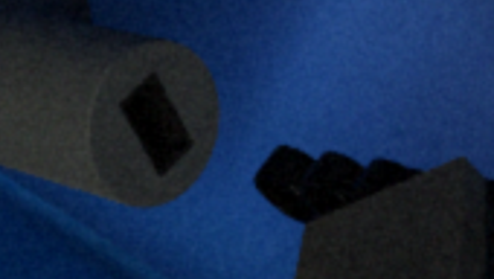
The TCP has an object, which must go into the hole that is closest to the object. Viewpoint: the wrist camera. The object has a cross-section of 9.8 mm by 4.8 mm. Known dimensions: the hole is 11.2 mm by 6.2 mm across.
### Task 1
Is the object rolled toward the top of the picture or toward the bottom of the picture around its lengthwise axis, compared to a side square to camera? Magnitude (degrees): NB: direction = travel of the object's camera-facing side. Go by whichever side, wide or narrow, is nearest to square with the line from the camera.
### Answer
up, 33°
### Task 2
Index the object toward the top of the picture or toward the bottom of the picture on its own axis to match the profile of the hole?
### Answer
up
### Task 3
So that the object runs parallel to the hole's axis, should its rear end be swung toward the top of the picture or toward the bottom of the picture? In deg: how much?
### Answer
down, 4°
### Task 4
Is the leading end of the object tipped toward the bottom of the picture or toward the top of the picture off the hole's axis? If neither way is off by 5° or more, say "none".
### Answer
none
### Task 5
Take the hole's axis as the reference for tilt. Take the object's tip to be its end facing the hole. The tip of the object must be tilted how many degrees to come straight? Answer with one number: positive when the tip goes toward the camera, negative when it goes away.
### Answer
+9°
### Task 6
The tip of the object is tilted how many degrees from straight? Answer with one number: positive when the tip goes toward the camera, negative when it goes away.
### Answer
-9°
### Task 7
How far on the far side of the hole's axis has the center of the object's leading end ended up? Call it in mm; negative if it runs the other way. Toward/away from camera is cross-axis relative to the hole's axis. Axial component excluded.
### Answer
3
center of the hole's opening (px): (157, 125)
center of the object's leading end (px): (272, 181)
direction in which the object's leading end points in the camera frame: [-0.65, -0.13, 0.75]
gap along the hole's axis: 20 mm
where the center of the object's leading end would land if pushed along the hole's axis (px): (167, 152)
